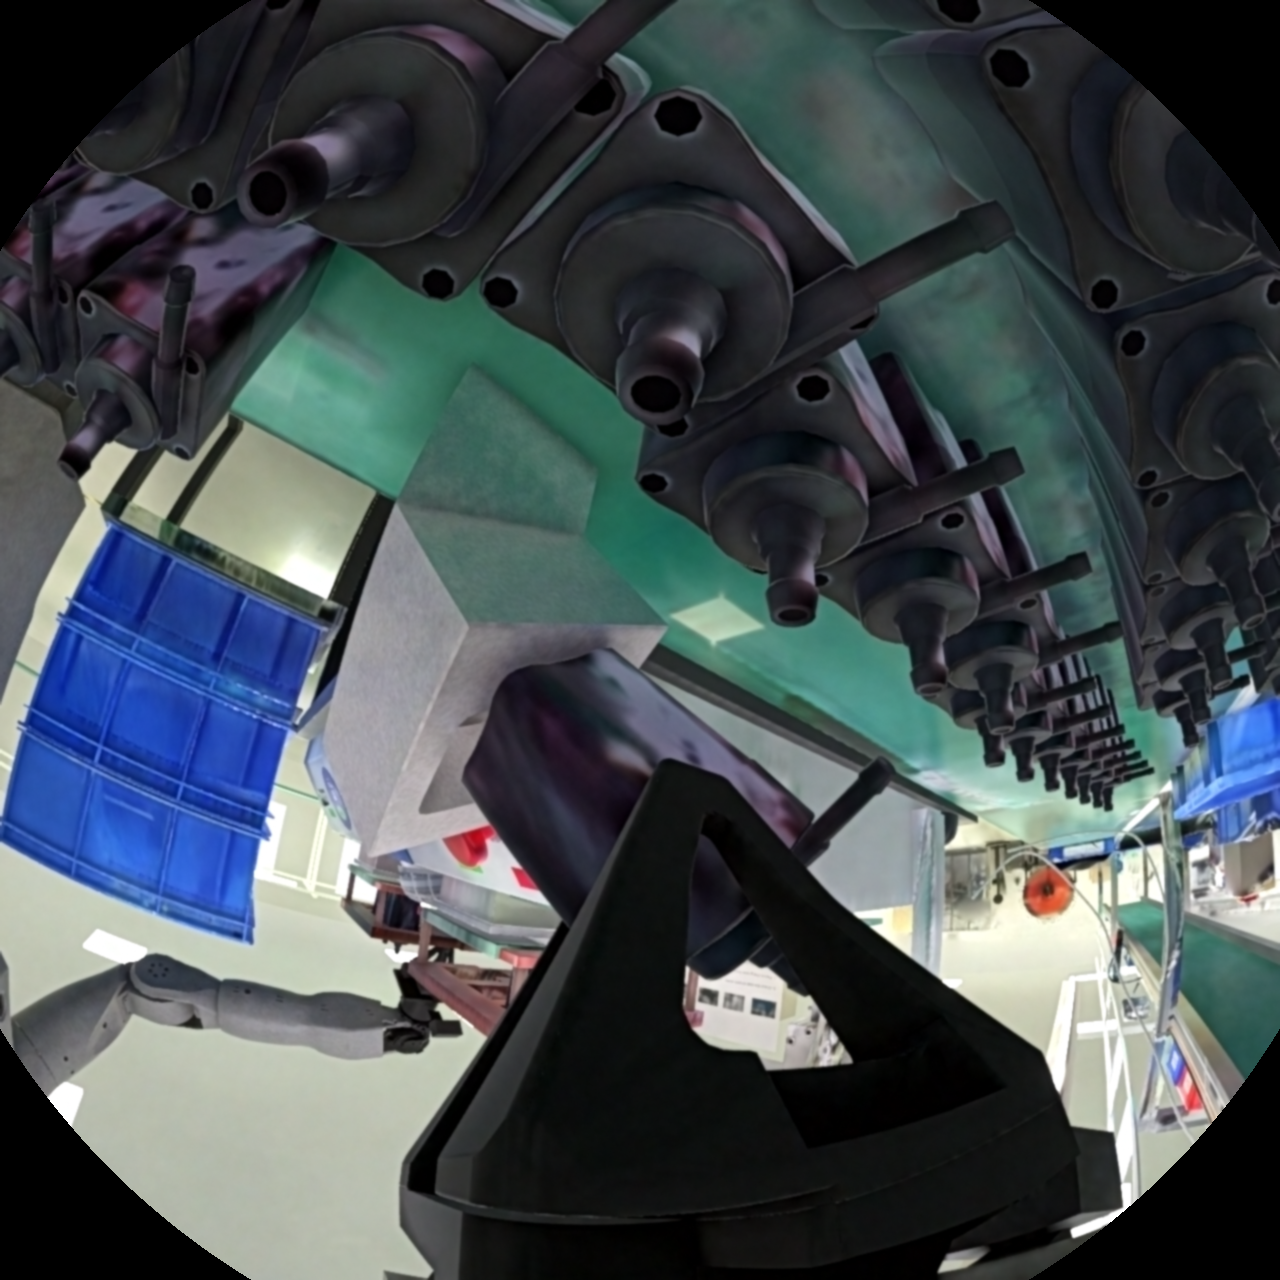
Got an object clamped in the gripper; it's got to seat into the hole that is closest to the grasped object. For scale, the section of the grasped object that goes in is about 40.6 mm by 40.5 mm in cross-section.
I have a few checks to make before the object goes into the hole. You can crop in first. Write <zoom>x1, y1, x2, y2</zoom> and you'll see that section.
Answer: <zoom>150, 310, 900, 1060</zoom>
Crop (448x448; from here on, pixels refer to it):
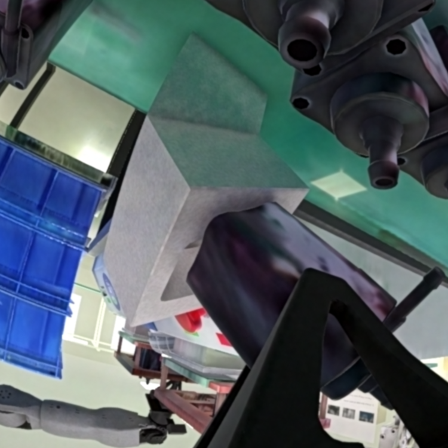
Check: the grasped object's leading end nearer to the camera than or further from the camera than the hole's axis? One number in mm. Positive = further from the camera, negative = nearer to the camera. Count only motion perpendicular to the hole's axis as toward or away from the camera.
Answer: -19.3
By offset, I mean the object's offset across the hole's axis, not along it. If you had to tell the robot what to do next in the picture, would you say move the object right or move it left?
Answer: I'd say move it left.
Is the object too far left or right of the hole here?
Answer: right
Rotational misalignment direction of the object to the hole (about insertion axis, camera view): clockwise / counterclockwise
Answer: counterclockwise
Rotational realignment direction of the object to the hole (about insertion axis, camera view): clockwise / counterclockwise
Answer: clockwise
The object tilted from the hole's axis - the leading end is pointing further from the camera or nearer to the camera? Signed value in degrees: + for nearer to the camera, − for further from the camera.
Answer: 2
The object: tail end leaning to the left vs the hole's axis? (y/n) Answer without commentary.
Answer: No
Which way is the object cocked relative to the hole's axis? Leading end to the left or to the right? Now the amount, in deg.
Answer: Left, 7 deg
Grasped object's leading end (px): (231, 241)
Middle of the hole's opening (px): (211, 267)
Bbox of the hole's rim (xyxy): [157, 230, 266, 303]
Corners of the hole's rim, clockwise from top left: (187, 241), (266, 230), (227, 285), (157, 303)
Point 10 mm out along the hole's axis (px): (222, 284)
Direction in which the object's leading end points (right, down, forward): [-0.69, -0.62, 0.38]
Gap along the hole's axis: 4.0 mm
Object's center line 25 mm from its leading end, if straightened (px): (266, 290)
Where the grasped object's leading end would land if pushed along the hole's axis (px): (226, 234)
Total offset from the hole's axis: 23.5 mm
